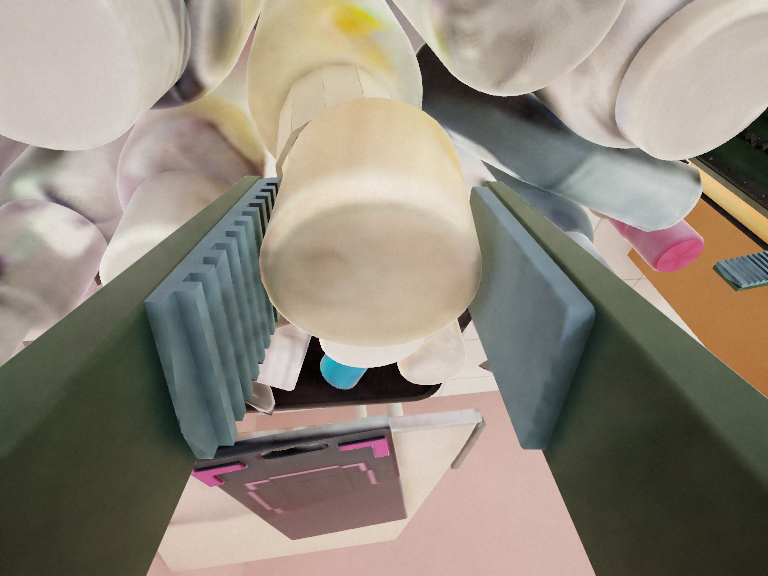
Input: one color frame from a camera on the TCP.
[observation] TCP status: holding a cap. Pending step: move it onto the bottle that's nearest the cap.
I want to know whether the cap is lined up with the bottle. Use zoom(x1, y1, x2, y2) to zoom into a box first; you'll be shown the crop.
zoom(250, 10, 590, 350)
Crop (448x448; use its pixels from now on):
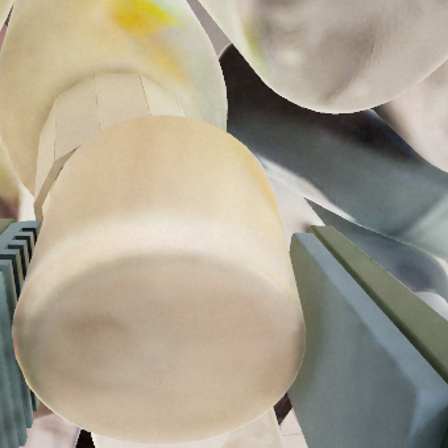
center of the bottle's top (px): [129, 225]
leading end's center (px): [164, 232]
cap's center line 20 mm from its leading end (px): [164, 305]
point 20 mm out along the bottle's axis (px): [139, 294]
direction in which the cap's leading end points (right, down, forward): [-0.01, -0.72, 0.69]
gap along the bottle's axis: 0.0054 m
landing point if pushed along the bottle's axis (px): [160, 216]
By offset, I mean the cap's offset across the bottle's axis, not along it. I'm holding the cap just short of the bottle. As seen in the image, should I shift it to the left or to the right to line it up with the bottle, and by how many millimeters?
To the left, 6.0 mm
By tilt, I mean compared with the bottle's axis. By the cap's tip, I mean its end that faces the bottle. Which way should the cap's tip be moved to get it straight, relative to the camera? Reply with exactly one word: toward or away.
toward
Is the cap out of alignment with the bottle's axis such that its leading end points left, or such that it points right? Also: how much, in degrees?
7 degrees right
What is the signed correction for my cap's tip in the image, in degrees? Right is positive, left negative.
-7°
